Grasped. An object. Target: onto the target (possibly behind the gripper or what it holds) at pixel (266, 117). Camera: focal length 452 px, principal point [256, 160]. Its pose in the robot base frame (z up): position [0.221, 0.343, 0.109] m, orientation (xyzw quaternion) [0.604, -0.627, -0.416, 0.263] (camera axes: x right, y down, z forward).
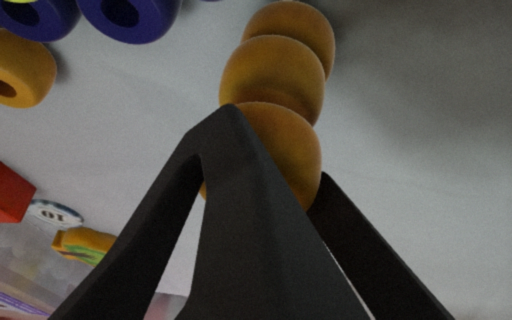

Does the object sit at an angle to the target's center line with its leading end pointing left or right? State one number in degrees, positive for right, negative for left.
1
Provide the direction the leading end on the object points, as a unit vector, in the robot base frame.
[-0.07, 0.00, -1.00]
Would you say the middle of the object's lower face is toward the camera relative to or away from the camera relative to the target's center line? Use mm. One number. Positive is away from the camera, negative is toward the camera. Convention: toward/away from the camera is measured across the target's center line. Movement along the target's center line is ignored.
-5.4
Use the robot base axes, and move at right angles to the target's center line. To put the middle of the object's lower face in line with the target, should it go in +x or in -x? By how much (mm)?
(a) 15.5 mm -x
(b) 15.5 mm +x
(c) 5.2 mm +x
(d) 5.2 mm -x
d
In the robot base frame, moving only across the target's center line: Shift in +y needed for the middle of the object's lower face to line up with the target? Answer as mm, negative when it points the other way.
1.8
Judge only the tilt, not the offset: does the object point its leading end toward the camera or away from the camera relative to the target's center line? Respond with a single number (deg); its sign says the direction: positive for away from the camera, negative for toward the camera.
4
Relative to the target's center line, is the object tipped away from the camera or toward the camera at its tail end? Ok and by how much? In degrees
4° toward
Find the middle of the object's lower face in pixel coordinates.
[265, 134]
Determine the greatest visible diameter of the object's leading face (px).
106
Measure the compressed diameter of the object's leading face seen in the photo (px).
66
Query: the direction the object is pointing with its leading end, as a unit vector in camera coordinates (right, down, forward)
[0.18, -0.80, 0.57]
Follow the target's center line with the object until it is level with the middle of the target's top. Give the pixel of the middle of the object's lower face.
[271, 105]
